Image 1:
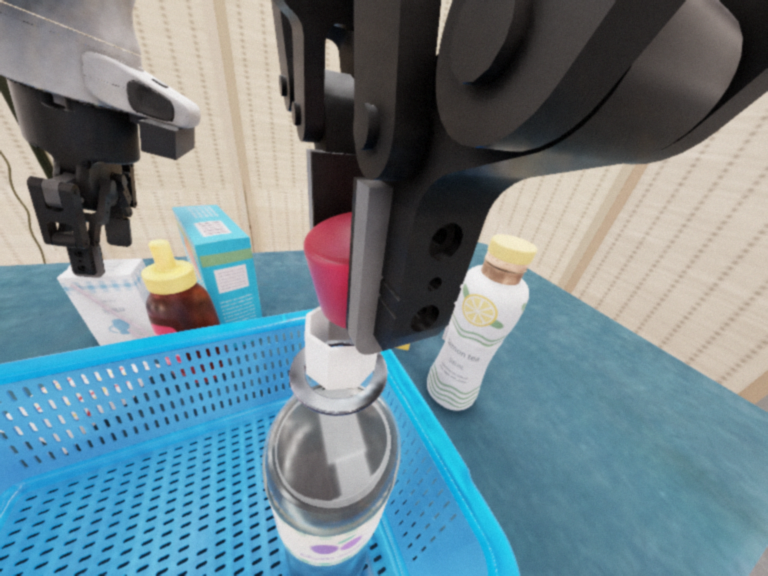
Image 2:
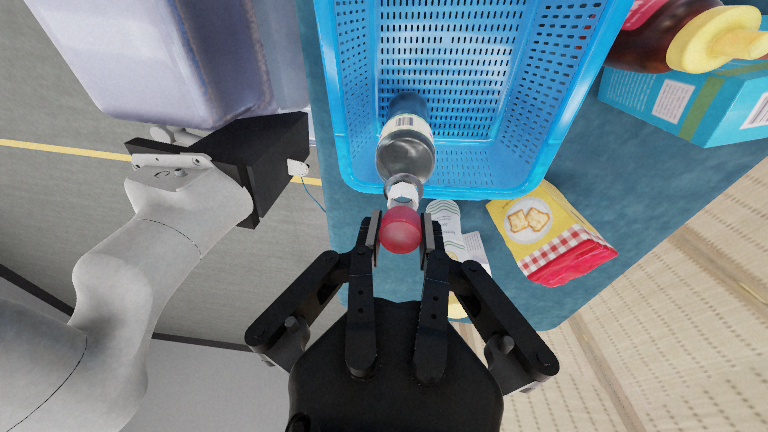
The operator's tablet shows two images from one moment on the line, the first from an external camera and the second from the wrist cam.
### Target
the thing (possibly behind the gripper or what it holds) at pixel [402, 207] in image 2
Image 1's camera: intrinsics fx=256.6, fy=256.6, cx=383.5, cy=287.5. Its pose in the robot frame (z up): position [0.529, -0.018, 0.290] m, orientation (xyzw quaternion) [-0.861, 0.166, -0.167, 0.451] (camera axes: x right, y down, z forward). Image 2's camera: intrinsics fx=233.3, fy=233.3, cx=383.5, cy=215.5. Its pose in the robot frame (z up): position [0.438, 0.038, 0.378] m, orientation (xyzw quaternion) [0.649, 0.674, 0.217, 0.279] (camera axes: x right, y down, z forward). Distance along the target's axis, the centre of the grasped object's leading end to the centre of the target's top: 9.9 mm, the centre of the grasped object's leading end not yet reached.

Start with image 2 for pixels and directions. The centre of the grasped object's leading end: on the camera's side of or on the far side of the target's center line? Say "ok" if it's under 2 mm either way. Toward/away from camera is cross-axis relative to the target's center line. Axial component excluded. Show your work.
Image 2: leading end at (401,222), target at (402,207)
Image 1: leading end at (368,293), target at (343,322)
Let g be the gap along the axis, d the offset away from image 2's camera, and s the offset to the right in image 2
s ≈ -0.3 mm
In image 2 it looks 12.0 mm out along the axis: 0.63 g + 0.78 d = 12.0
In image 1 it looks 7.1 mm across the axis (right is positive): 0.93 d - 0.37 s = 7.1
Solving: g = 9.7 mm, d = 7.5 mm
Final answer: far side
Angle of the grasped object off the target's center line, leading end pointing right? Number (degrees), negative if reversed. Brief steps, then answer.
Leading end at (401,222)
20 mm back along its center line: (400,237)
If it were straight, that would be at (400,242)
The difference has a component of 0.3 px left
At about 1.45 px/mm, that's 0.3 / 1.45 = 0.2 mm
Its rear end leans asin(0.2 / 20) = 1° that way, so its leading end points right
Final answer: 1
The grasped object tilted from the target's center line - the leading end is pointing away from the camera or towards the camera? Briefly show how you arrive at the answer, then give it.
Leading end at (401,222)
20 mm back along its center line: (400,237)
If it were straight, that would be at (400,242)
The difference has a component of 4.4 px towards the camera
At about 0.99 px/mm, that's 4.4 / 0.99 = 4.4 mm
Its rear end leans asin(4.4 / 20) = 13° that way, so its leading end points away from the camera
Final answer: away
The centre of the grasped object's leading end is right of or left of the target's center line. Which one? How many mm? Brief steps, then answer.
Leading end at (401,222), target at (402,207)
Gap along the axis ≈ 9.9 mm
Pushed straight on, it lands at (401,214)
Its miss has a component of 0.4 px left
Scale that way ≈ 1.28 px/mm
Offset = 0.4 / 1.28 = 0.3 mm
Final answer: left, 0.3 mm
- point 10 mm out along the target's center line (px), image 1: (344,296)
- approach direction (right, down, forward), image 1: [-0.14, 0.83, 0.54]
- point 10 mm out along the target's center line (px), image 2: (402,215)
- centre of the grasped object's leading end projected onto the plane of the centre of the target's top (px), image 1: (365,318)
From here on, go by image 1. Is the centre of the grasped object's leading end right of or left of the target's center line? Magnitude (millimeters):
right, 6.9 mm
